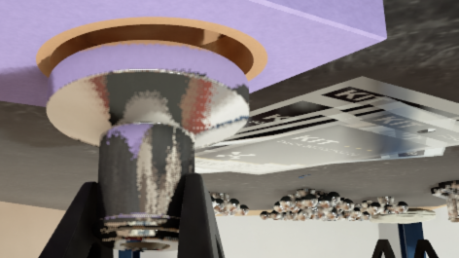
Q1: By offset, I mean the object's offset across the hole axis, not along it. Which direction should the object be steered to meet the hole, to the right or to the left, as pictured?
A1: It should be steered to the right.
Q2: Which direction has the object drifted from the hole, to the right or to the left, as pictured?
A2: It has drifted to the left.
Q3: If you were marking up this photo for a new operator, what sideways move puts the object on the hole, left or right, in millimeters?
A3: Right, 1.0 mm
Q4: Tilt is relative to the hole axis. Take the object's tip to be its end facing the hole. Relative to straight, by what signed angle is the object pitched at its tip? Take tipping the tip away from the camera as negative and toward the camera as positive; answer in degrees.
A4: -9°
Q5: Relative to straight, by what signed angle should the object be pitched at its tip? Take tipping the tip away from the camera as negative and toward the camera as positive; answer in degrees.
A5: +9°
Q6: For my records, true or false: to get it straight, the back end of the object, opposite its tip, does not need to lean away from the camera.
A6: False
